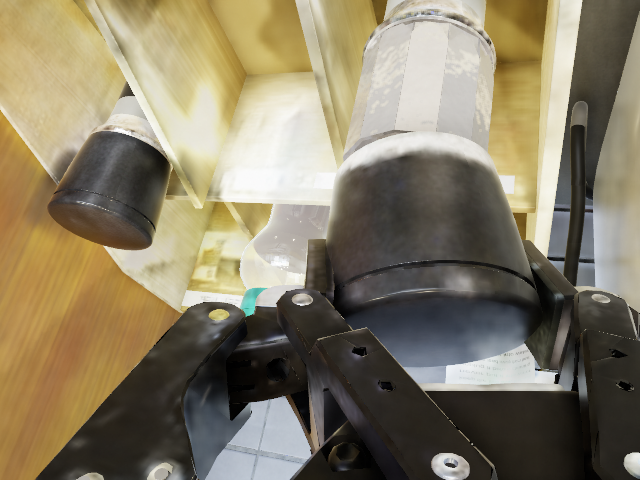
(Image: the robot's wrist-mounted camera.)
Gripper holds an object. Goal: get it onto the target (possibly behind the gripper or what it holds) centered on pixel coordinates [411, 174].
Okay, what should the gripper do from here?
Tilt the object's tail end 11 degrees to the left and 3 degrees away from the viewer, pivoting on its leading end. Shift the object 0.7 mm to the left and 13.9 mm away from the viewer. Then slide it straight on.
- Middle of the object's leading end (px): [412, 182]
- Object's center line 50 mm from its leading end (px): [426, 333]
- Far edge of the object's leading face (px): [407, 222]
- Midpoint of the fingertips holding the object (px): [413, 264]
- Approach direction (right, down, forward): [0.20, -0.89, 0.42]
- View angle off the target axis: 57 degrees

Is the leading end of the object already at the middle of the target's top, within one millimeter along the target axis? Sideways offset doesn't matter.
No
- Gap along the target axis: 11.9 mm
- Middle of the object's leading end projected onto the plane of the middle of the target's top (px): [417, 151]
